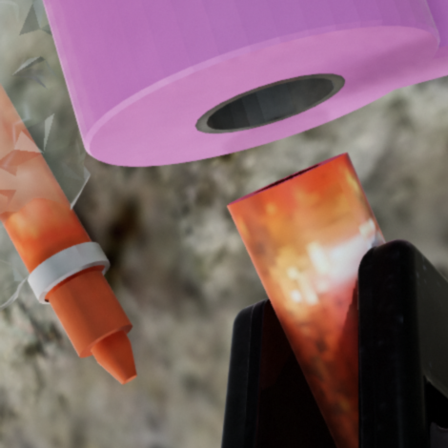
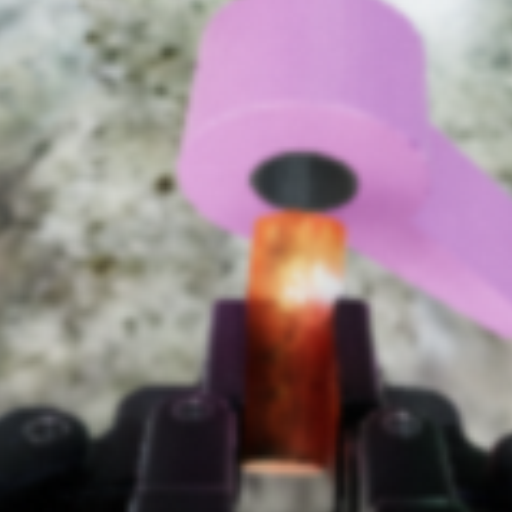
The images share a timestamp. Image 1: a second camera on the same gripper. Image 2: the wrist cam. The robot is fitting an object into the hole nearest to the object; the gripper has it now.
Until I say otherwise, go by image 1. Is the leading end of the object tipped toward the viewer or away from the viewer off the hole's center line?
Toward

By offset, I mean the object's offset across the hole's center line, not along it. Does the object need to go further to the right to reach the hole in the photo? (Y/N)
Y

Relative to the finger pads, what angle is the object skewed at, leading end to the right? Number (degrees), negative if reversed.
1

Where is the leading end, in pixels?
(287, 178)

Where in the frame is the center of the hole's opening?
(271, 105)

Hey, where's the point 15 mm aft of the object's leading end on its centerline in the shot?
(329, 273)

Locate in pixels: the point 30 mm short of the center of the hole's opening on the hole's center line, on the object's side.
(336, 300)

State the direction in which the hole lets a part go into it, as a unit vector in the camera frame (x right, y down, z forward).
[-0.33, -0.93, 0.15]

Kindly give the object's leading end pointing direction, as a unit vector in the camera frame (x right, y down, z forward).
[-0.40, -0.92, -0.04]

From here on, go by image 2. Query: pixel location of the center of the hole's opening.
(304, 183)

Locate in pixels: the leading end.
(300, 228)

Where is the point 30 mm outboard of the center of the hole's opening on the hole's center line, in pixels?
(294, 327)

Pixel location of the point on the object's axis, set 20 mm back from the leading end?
(292, 337)

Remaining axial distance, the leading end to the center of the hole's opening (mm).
11.4 mm

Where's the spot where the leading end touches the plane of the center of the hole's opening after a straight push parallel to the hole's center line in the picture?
(303, 177)

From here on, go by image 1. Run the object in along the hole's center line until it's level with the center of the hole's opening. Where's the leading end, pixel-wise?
(263, 105)

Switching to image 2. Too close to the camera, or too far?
Too close.

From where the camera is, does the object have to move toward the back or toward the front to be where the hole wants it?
back
